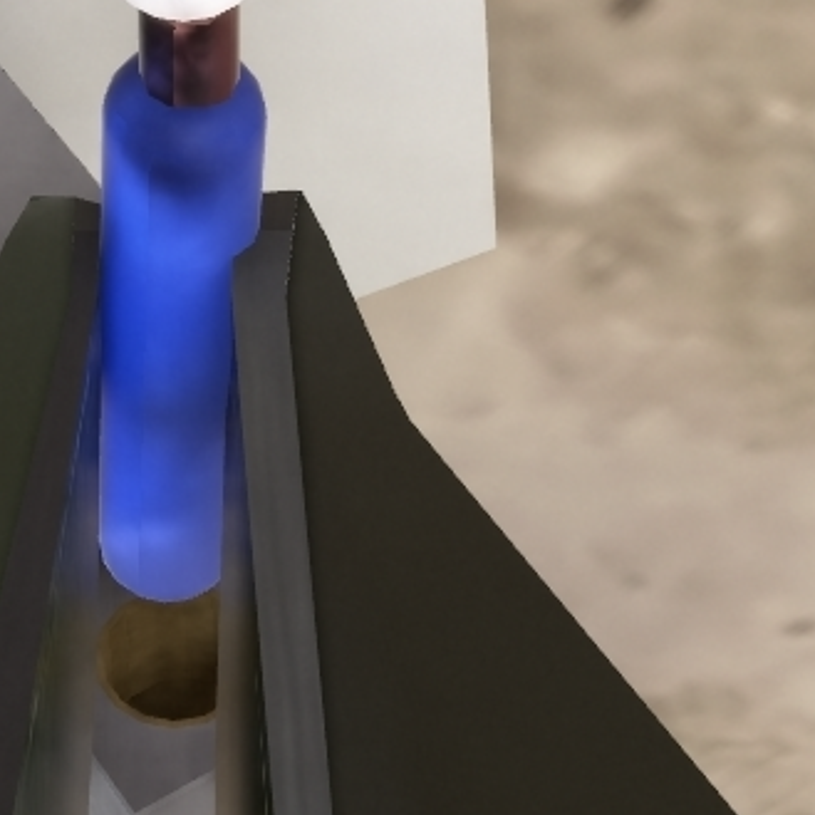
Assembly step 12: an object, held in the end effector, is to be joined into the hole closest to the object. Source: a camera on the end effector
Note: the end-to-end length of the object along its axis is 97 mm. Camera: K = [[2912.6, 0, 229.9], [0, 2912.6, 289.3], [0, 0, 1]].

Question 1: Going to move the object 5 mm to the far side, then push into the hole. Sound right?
Not yet. That move goes the wrong way. Tilt the object's back end 2° to the far side, pivoting on its leading end. Move the object 5 mm to the near side. Then push it straight in.
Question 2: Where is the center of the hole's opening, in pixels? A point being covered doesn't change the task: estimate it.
(178, 654)
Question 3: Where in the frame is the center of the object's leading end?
(168, 559)
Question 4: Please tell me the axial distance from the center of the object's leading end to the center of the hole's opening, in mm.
6
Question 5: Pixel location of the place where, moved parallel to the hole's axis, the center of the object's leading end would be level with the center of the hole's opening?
(170, 603)
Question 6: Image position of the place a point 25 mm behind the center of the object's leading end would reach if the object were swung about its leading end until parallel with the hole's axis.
(159, 342)
